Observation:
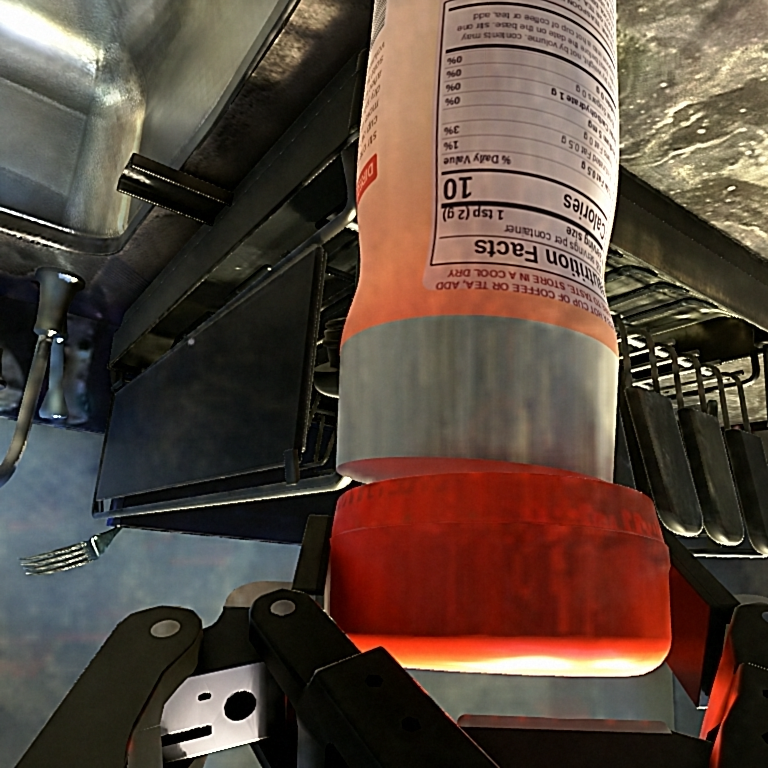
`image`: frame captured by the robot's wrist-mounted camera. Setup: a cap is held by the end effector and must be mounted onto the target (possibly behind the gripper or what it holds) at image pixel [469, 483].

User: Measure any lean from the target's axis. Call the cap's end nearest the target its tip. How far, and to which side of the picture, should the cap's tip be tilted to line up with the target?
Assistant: 3° to the right
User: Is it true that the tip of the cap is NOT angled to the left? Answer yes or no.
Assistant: no
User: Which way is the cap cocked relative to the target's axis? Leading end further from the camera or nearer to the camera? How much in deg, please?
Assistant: 4° further
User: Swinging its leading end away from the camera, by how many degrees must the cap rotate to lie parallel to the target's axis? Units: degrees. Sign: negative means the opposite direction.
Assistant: -4
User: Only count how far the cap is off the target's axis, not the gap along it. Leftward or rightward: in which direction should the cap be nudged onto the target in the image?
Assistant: Leftward
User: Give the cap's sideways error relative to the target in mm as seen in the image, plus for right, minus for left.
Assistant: +5.0 mm
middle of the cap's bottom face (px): (489, 507)
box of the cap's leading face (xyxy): [337, 471, 654, 531]
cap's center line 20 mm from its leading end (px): (491, 597)
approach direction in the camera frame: [0.09, -0.96, 0.28]
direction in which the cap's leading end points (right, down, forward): [0.04, -0.93, 0.36]
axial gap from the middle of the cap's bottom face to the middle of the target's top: 6.2 mm
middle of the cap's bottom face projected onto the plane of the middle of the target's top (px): (490, 481)
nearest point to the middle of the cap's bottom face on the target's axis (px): (468, 508)
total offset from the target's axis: 6.8 mm
